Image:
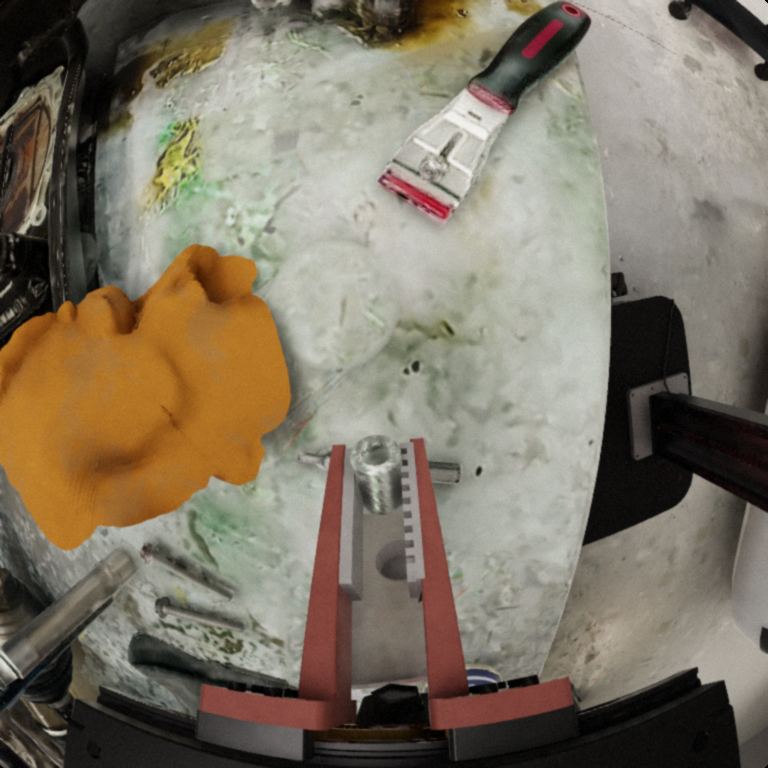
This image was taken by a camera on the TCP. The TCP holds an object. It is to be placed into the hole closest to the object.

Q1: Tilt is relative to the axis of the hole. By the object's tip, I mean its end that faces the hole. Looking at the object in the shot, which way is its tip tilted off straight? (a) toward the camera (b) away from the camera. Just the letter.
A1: b
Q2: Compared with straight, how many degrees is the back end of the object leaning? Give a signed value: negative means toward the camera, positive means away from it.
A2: -4.7°
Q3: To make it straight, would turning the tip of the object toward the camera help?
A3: Yes
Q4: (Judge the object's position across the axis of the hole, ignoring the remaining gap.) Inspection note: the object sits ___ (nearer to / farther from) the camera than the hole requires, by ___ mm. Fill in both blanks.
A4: Farther from, 6 mm
